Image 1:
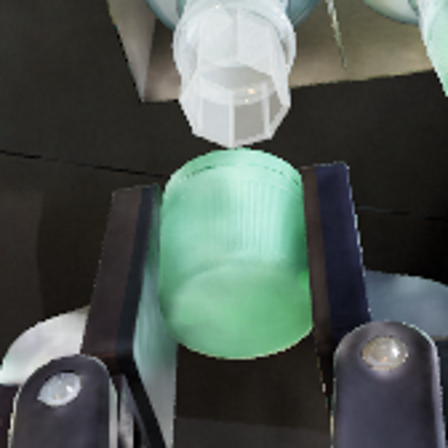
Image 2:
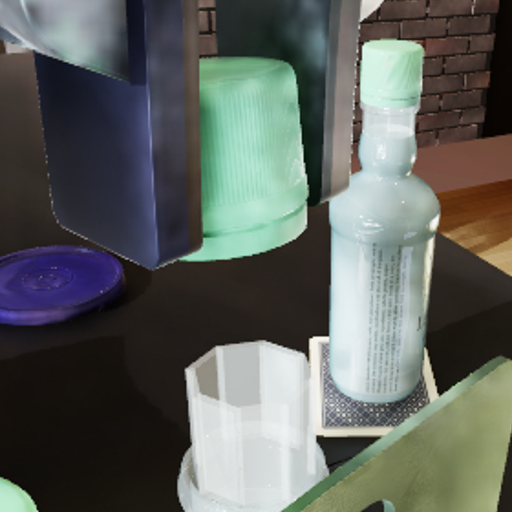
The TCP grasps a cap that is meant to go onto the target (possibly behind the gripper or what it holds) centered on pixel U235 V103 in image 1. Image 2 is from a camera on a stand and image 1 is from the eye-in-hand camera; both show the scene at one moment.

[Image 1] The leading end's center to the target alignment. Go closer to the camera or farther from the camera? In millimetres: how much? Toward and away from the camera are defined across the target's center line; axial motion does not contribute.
Closer, 6 mm
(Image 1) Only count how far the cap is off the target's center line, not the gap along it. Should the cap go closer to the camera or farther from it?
Closer
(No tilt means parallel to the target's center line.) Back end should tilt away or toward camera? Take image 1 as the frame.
toward
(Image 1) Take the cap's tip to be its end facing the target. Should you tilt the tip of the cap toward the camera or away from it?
away
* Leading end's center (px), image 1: [236, 203]
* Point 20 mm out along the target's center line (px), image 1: [236, 167]
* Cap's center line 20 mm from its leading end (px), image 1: [239, 298]
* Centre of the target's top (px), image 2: [250, 374]
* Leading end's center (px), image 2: [222, 229]
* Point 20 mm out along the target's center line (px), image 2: [245, 257]
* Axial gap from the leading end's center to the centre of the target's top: 22 mm
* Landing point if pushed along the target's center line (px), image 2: [229, 359]
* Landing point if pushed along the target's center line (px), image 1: [234, 128]
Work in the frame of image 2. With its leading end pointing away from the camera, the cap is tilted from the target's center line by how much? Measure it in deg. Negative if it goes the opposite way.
-4
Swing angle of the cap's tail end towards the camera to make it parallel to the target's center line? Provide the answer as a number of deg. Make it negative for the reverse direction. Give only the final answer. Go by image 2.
+4
